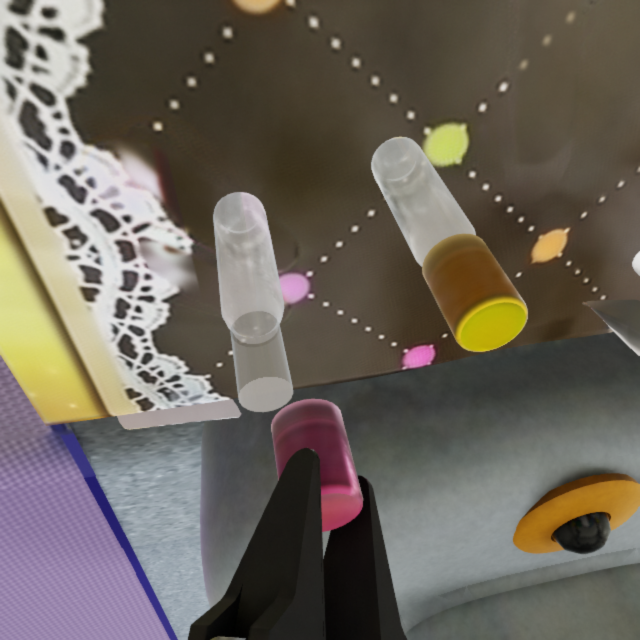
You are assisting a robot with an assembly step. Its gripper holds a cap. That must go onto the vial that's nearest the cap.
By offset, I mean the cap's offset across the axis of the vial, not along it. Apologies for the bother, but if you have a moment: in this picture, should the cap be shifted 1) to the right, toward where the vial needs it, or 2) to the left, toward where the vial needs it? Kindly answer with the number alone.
2
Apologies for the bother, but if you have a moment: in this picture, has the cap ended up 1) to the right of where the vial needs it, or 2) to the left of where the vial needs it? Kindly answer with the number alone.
1
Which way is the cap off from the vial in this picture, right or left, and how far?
Right, 8.0 mm
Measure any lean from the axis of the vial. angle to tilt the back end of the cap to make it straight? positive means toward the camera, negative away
-2.2°
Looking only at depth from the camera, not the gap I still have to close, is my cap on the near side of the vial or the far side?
It's on the far side.
